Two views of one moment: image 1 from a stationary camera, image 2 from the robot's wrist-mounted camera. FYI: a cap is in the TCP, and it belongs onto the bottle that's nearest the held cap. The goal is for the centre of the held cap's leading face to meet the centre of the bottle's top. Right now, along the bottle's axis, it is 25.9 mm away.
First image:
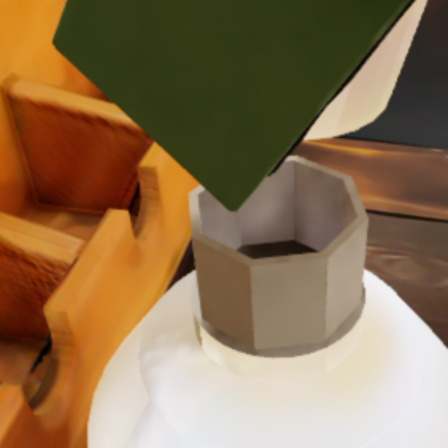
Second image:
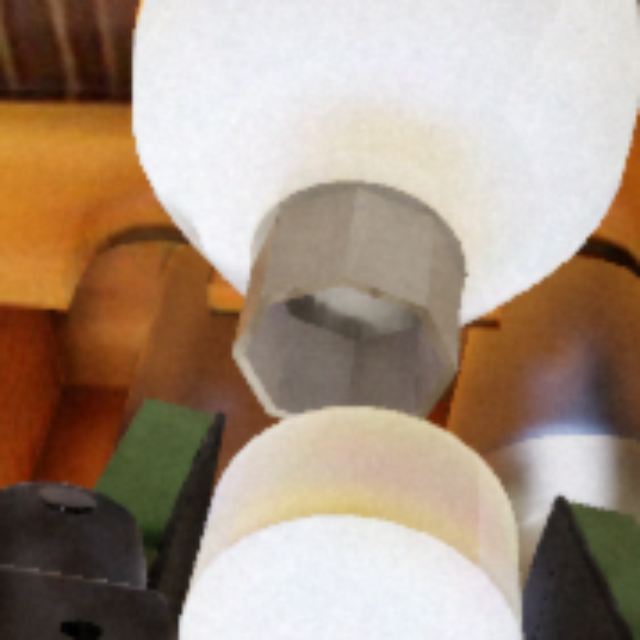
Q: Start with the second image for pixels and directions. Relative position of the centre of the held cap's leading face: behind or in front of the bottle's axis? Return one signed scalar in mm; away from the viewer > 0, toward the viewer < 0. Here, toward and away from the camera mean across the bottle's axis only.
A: +0.2
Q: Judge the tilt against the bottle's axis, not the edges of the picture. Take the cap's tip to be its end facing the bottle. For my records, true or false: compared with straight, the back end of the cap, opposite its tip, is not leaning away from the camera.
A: True
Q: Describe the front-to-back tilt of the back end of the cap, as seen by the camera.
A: Leaning toward the camera
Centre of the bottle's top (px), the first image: [275, 205]
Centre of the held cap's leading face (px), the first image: [258, 56]
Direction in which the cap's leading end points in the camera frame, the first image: [-0.18, 0.71, 0.68]
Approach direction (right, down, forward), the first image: [0.04, 0.78, 0.63]
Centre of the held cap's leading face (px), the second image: [361, 538]
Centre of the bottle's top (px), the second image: [344, 362]
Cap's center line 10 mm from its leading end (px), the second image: [355, 600]
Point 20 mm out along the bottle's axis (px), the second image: [326, 489]
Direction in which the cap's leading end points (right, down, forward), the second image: [0.12, -0.39, 0.91]
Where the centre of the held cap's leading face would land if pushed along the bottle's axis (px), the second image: [379, 368]
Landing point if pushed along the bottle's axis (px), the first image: [264, 223]
